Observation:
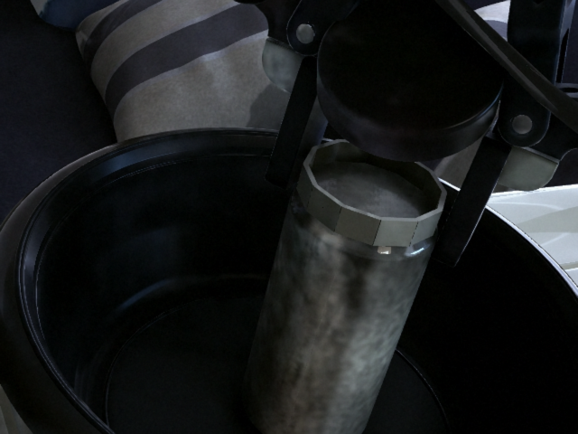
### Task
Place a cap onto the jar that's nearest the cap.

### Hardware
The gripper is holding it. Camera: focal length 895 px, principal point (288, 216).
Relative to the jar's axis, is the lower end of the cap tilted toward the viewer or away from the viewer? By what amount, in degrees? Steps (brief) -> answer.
If it were straight, the cap would be seen about 66° from end-on
It's seen about 41° from end-on
Its tail end leans 66 - 41 = 25° toward the viewer, so its lower end points away from the viewer
Answer: Away, 25°
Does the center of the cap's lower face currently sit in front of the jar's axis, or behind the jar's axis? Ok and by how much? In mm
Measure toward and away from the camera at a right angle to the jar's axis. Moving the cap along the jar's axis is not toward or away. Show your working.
Lower end at (407, 89), jar at (375, 177)
Gap along the axis ≈ 25.7 mm
Pushed straight on, it lands at (379, 176)
Its miss has a component of 2.8 px away from the viewer
Scale that way ≈ 1.88 px/mm
Offset = 2.8 / 1.88 = 1.5 mm
Answer: Behind, 1.5 mm
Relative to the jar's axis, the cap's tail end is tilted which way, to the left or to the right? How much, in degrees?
Left, 6°
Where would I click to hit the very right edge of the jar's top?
(447, 200)
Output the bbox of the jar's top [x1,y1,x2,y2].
[304, 139, 446, 221]
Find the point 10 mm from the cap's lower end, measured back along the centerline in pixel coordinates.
(411, 61)
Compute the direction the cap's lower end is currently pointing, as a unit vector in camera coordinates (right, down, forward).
[0.00, 0.53, 0.85]
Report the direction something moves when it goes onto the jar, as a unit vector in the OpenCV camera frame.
[-0.21, 0.81, 0.55]
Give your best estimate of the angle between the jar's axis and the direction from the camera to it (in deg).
61°
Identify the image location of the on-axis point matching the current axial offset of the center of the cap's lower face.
(403, 90)
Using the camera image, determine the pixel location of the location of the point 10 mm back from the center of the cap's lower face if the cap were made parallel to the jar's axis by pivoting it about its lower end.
(419, 52)
